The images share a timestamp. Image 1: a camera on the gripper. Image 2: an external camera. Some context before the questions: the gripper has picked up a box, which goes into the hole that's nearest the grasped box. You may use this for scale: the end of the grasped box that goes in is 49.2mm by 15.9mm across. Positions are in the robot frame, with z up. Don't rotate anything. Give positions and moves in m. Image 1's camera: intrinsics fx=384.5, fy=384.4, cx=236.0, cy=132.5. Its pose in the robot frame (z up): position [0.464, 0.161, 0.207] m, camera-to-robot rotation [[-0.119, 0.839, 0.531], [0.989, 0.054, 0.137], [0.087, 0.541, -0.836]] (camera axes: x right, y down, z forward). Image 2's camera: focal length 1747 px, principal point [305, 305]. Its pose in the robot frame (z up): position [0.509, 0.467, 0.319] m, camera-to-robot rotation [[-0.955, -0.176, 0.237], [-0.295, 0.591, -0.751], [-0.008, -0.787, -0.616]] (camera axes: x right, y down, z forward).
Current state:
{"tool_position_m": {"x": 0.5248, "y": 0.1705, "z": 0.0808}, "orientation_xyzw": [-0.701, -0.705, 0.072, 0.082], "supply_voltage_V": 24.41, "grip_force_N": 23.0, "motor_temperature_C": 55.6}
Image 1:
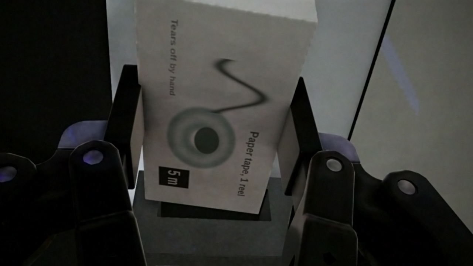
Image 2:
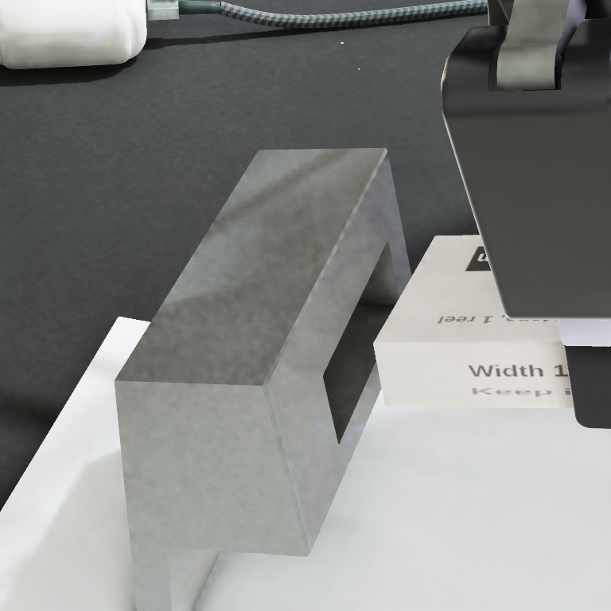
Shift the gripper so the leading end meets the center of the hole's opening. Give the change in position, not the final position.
{"x": 0.0089, "y": 0.0058, "z": -0.0035}
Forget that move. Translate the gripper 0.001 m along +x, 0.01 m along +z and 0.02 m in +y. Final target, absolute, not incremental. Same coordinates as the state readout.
{"x": 0.5258, "y": 0.1905, "z": 0.0908}
